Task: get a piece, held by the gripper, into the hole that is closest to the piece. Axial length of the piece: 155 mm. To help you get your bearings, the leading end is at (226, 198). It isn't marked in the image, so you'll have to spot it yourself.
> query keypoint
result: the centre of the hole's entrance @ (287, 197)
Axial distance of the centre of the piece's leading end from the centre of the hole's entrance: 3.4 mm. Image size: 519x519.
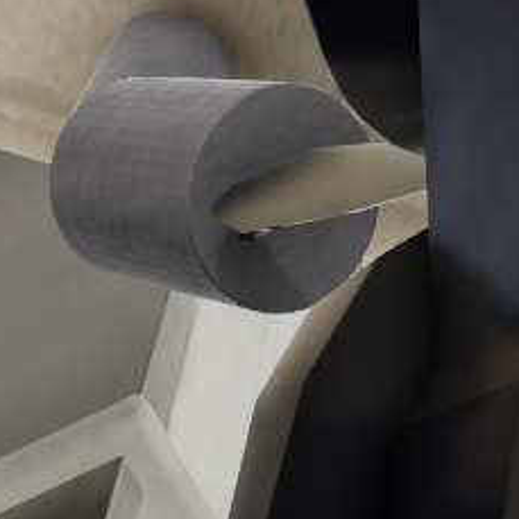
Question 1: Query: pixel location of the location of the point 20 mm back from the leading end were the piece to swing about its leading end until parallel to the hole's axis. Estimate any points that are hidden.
(299, 209)
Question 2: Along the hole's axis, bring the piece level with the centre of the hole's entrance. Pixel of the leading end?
(215, 196)
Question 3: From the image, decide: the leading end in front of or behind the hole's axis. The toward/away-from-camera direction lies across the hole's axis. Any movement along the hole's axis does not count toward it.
In front
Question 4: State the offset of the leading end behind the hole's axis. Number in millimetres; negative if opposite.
-12.2
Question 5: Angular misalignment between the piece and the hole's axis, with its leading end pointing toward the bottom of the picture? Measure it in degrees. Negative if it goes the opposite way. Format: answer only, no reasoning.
9
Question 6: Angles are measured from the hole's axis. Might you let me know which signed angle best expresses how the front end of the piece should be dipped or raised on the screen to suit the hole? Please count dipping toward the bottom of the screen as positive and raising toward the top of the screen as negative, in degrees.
-9°
